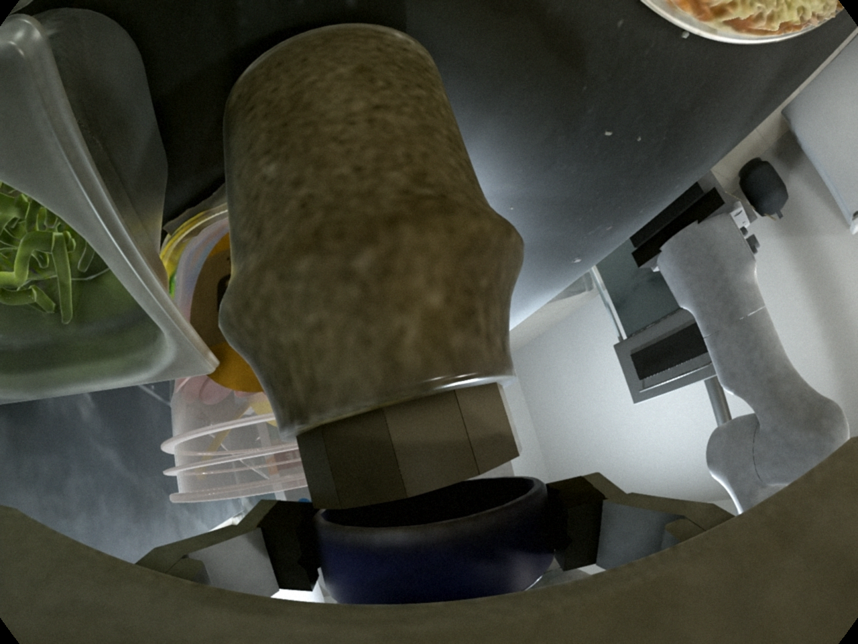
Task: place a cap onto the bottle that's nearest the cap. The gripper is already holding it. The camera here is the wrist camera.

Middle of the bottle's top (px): [419, 479]
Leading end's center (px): [428, 499]
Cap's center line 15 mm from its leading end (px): [437, 554]
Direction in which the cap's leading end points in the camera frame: [-0.15, -0.94, 0.31]
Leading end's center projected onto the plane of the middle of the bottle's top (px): [421, 477]
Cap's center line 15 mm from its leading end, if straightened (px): [444, 553]

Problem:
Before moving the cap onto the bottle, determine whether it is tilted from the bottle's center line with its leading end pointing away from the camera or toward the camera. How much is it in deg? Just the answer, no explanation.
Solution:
Toward, 1°

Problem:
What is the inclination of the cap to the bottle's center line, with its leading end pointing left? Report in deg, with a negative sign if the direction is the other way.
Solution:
-7

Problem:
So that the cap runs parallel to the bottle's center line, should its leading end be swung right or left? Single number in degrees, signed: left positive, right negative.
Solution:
7

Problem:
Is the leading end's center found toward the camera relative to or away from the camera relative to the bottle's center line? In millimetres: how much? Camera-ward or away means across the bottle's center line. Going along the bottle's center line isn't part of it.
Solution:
Unclear from this view: probably between 1.0 mm away and 12.0 mm away. I'd look again from closer, or from another side.
